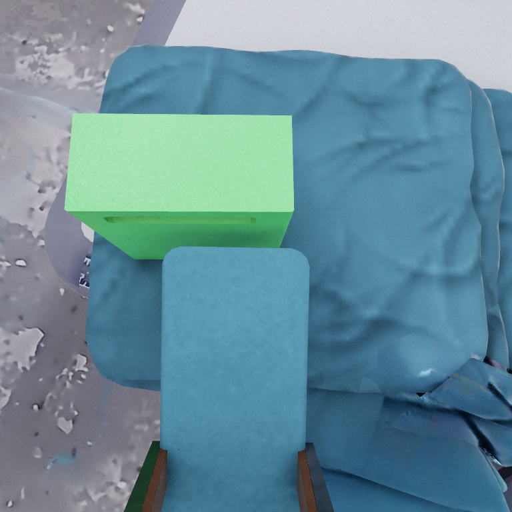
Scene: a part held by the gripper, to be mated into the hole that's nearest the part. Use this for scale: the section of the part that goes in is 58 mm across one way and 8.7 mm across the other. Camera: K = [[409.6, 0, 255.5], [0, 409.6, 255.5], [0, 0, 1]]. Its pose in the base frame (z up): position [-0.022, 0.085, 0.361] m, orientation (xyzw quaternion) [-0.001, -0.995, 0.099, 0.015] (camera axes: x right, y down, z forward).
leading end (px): (236, 247)
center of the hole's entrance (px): (181, 220)
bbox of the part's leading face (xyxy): [171, 245, 301, 248]
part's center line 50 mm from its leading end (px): (234, 371)
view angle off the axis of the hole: 73.9°
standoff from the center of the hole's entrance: 10 mm
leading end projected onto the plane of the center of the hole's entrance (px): (236, 222)
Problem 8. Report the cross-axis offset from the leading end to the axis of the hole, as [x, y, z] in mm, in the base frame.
[22.0, 0.0, 2.5]
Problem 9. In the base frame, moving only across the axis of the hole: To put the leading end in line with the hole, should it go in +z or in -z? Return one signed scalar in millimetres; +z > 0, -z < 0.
2
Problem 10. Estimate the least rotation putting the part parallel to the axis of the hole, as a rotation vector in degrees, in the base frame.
[13, 0, 1]
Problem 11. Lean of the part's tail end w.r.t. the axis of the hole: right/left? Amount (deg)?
right, 0.1°
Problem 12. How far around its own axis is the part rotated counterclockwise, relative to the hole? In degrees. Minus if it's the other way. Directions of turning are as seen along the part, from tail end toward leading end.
0.0
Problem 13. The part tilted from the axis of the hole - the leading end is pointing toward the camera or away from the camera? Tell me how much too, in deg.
toward, 13.4°
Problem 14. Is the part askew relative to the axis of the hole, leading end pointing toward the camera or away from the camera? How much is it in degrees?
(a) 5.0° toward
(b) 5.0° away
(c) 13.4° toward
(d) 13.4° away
c
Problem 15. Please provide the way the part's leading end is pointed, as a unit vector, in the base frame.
[-0.02, -0.97, 0.23]
